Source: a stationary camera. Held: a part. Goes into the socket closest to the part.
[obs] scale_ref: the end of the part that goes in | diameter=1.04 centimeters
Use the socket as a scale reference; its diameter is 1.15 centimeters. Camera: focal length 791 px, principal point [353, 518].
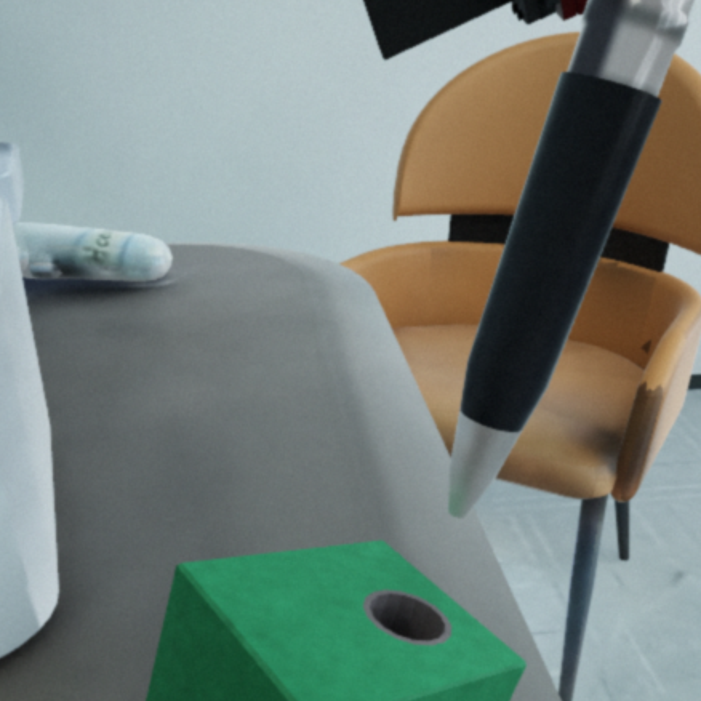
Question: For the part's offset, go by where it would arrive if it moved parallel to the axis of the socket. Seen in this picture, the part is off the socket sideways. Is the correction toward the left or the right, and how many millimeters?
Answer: Toward the left, 1.2 mm

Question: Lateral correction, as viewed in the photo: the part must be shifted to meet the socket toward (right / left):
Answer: Left

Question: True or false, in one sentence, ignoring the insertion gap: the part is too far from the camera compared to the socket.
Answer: False, it is not too far from the camera.

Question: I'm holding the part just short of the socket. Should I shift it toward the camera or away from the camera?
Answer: I should shift it away from the camera.

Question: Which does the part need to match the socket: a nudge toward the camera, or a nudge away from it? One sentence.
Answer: It needs a nudge away from the camera.

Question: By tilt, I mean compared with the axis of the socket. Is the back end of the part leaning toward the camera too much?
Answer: Yes

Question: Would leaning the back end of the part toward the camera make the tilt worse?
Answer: Yes

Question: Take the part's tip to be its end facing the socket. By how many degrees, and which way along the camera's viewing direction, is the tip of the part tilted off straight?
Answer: 2° away from the camera
